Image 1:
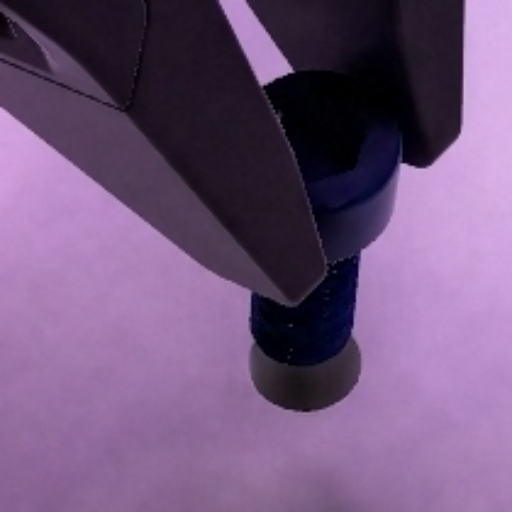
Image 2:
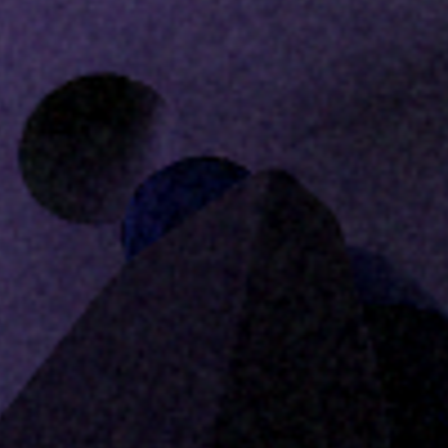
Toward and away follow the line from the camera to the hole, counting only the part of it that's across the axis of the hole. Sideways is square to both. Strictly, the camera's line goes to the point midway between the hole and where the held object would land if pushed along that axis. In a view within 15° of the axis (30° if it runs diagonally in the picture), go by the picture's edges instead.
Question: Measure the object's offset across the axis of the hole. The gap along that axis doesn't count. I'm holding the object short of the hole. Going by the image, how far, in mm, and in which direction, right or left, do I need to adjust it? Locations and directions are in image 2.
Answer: 2.6 mm, left
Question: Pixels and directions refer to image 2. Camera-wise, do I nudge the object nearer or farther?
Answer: nearer
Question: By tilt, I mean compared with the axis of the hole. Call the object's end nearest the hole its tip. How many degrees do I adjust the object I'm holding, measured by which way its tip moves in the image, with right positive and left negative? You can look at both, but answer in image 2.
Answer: 5°
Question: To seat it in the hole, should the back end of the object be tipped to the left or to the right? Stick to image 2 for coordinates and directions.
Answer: left
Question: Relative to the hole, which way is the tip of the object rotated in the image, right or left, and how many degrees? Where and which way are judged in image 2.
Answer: Left, 5 degrees
